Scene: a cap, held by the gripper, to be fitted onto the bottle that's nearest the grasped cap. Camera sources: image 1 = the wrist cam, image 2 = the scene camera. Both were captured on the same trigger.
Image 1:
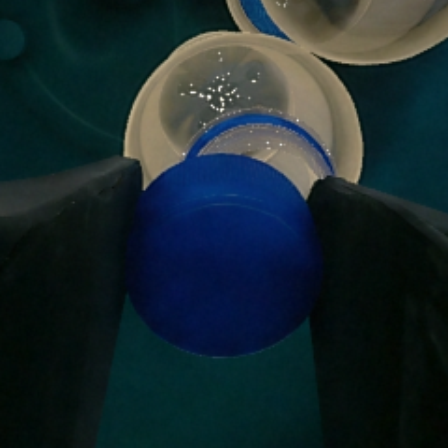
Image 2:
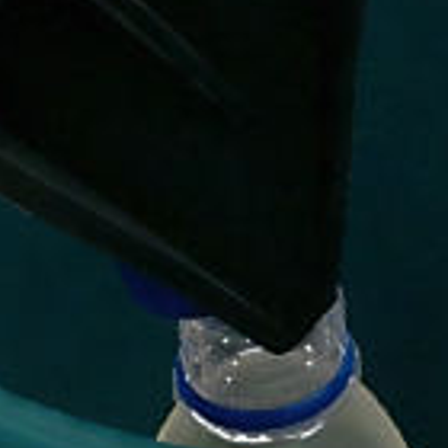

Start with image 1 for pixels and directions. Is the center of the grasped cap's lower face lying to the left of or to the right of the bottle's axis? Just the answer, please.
Left
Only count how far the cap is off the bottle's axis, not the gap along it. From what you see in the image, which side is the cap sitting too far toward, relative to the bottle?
The left
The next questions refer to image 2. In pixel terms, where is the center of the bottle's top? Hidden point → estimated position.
(258, 293)
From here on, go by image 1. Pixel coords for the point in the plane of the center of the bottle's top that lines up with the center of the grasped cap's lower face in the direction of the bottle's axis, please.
(219, 228)
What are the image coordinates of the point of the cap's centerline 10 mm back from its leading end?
(223, 270)
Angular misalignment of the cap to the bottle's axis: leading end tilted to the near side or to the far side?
Near side
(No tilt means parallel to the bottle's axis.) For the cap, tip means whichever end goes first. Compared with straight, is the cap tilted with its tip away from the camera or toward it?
It's tilted with its tip toward the camera.
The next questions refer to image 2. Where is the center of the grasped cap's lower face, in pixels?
(214, 250)
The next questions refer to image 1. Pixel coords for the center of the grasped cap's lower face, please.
(220, 238)
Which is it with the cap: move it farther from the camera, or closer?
Move it closer to the camera, 1 mm.
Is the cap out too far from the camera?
Yes
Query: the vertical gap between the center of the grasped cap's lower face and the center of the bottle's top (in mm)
6 mm
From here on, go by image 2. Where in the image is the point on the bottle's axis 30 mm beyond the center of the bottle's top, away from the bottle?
(234, 120)
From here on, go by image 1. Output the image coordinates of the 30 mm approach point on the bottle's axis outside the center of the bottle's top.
(286, 273)
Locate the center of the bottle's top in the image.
(263, 211)
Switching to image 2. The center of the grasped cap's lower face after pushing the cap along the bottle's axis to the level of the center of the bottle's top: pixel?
(218, 280)
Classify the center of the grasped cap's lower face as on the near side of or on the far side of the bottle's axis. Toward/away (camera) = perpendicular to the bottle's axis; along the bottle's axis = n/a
Far side
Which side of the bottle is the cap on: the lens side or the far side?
the far side
